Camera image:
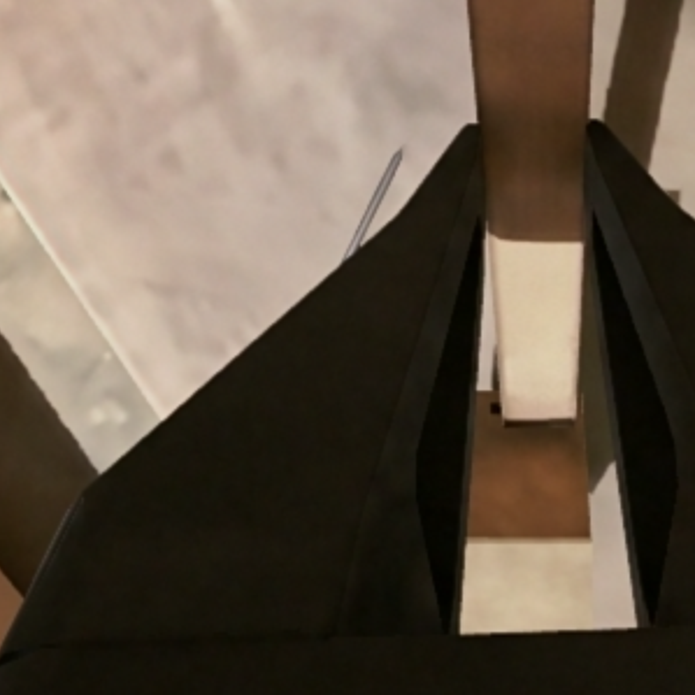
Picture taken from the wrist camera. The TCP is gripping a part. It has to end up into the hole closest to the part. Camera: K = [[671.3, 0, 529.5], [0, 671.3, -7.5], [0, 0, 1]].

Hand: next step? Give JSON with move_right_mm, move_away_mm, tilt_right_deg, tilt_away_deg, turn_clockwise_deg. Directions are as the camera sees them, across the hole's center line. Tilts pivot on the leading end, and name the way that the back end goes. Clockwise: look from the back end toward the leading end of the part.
{"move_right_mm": -3.4, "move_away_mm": 8.2, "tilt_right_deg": 0, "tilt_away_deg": 20, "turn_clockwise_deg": 1}
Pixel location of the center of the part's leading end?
[539, 424]
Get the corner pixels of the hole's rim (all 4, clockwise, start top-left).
[489, 402], [563, 402], [563, 414], [488, 414]
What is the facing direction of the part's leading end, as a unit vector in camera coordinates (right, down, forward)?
[0.02, 0.82, 0.57]
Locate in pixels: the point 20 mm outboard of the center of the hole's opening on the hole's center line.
[523, 347]
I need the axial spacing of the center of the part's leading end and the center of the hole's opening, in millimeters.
3.4
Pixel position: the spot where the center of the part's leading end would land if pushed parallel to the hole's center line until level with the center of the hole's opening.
[539, 434]
